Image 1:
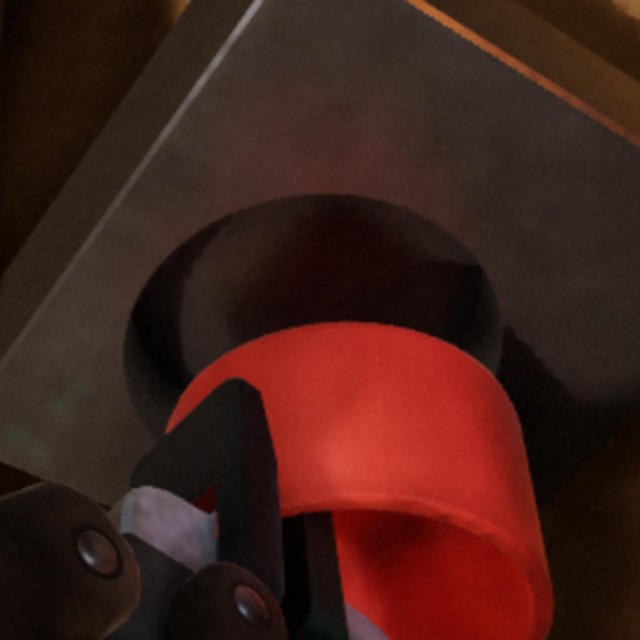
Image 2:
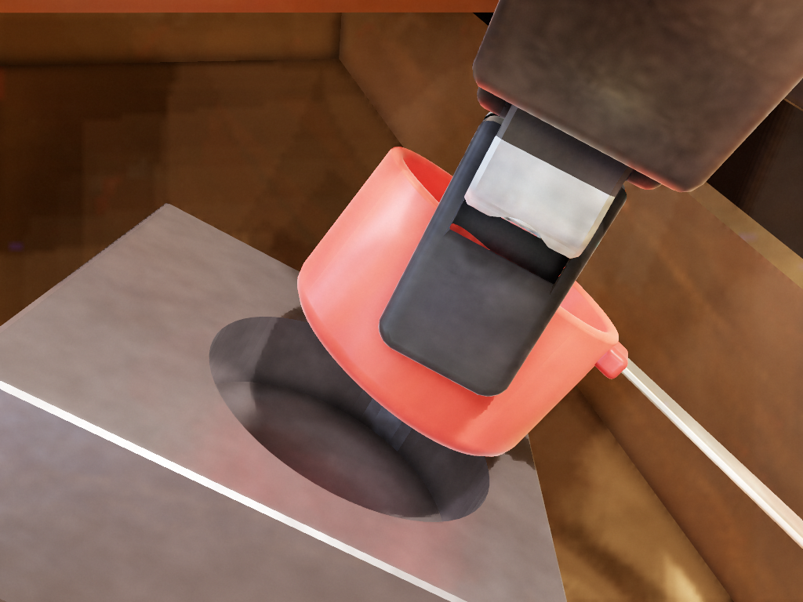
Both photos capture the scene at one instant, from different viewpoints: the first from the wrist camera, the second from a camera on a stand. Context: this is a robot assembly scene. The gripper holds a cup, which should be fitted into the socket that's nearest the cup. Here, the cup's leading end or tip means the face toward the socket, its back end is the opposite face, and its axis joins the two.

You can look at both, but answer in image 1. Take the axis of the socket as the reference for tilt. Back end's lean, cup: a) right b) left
b
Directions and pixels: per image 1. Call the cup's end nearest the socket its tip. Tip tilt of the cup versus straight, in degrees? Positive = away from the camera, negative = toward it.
-8°
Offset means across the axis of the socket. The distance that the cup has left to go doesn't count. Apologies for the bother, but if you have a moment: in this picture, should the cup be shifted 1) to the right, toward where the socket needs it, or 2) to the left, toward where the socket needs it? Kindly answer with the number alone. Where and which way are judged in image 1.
2
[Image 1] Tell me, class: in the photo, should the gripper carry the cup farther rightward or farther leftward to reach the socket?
It should carry it farther leftward.
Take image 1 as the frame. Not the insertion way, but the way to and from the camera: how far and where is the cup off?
7.6 mm too far from the camera
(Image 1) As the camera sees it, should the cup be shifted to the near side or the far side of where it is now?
the near side
